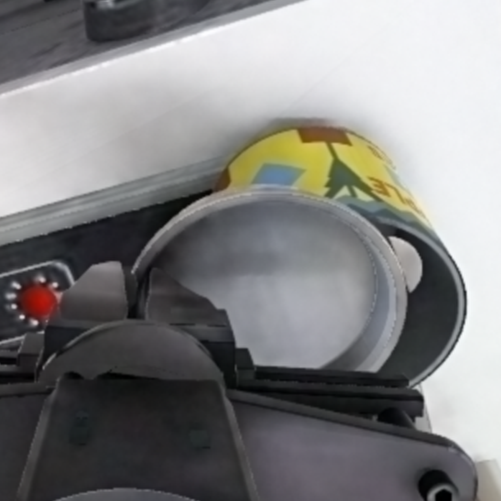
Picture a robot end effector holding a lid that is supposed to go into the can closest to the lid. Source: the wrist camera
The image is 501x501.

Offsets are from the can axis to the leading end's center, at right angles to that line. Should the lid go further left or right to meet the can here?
right

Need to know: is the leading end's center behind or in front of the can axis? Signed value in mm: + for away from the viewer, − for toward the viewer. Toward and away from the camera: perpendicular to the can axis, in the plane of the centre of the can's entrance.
-21.5

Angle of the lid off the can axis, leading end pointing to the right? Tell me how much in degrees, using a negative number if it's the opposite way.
-0.8

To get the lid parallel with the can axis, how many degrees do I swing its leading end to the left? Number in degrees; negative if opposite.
-0.8

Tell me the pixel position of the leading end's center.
(258, 288)

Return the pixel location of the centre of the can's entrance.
(342, 317)

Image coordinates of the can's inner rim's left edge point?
(232, 340)

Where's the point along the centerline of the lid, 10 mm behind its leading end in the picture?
(264, 315)

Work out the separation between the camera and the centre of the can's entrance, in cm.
20.4 cm

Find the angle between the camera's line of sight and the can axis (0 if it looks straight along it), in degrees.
41.1

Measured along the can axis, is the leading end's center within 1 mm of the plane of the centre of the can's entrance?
No

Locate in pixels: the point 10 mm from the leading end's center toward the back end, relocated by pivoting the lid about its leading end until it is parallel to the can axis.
(264, 315)

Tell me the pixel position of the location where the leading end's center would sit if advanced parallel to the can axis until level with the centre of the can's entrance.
(254, 266)
